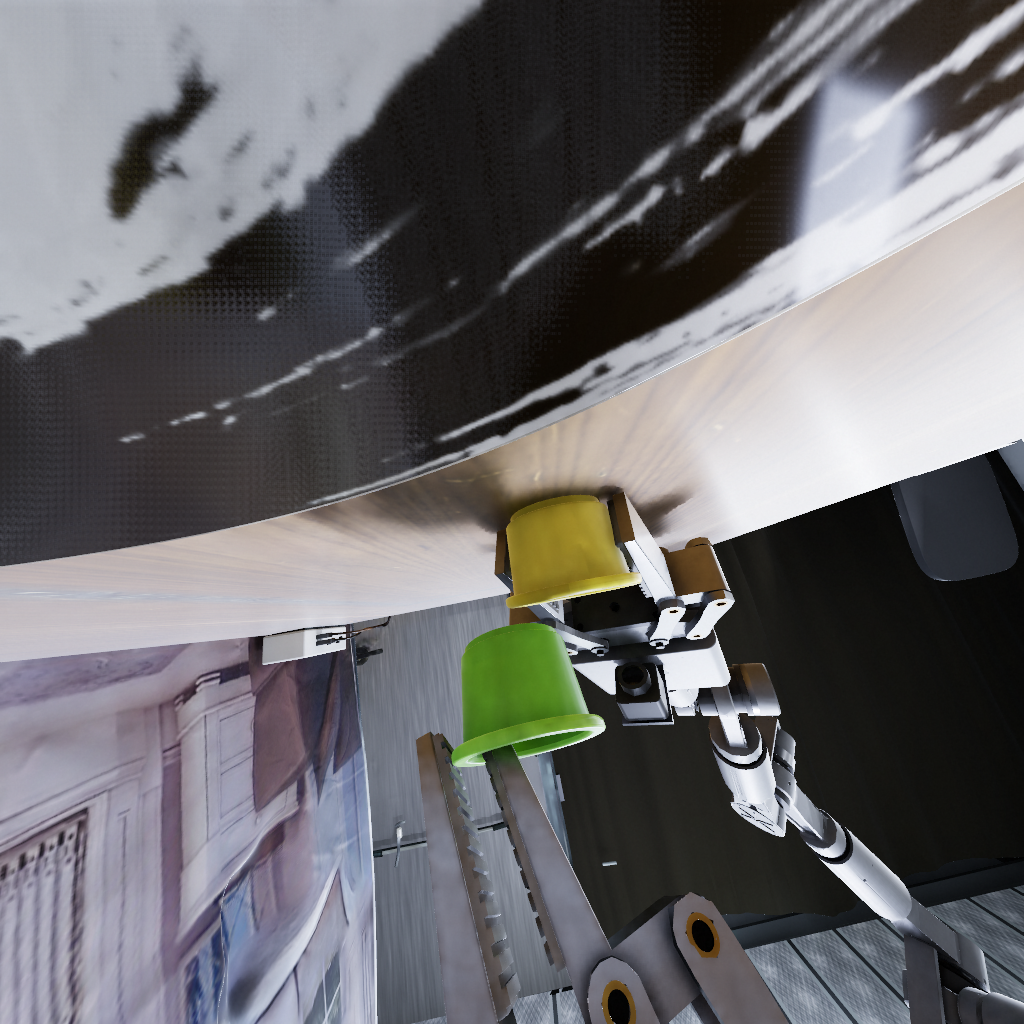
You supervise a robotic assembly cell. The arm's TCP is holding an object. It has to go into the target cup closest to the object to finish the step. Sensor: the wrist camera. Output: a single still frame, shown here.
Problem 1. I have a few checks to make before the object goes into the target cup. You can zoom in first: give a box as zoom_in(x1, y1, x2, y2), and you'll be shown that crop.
zoom_in(360, 410, 830, 880)
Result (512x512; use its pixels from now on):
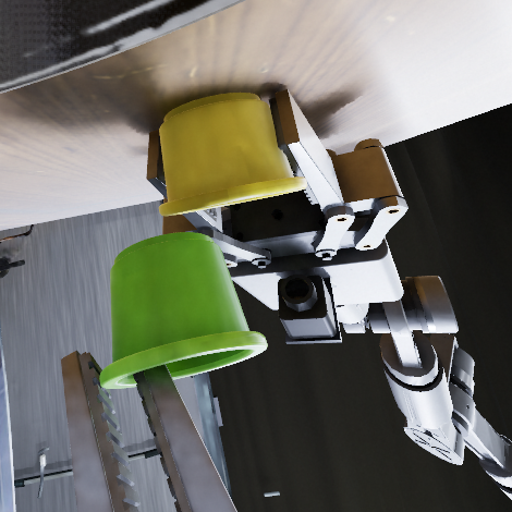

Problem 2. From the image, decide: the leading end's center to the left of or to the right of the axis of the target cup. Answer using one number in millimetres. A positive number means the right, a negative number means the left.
-27.9

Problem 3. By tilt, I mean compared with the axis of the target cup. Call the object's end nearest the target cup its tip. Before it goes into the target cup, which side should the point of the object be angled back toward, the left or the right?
It should be angled back toward the right.

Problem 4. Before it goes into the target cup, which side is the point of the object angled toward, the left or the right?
It's angled toward the left.

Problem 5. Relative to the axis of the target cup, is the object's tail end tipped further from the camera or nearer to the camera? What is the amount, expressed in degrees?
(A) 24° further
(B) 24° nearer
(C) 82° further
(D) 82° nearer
B

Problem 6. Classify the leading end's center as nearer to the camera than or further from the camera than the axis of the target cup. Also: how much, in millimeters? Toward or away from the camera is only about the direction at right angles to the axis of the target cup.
Unclear from this view: somewhere between 16.0 mm nearer and 2.0 mm further. I'd look again from closer, or from another side.
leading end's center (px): (164, 254)
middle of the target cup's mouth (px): (232, 202)
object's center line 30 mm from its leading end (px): (183, 352)
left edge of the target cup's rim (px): (172, 214)
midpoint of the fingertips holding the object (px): (113, 361)
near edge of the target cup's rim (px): (239, 200)
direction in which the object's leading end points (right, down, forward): [-0.18, -0.74, 0.65]
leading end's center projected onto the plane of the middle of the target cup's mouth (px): (158, 216)
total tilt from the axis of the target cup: 24°
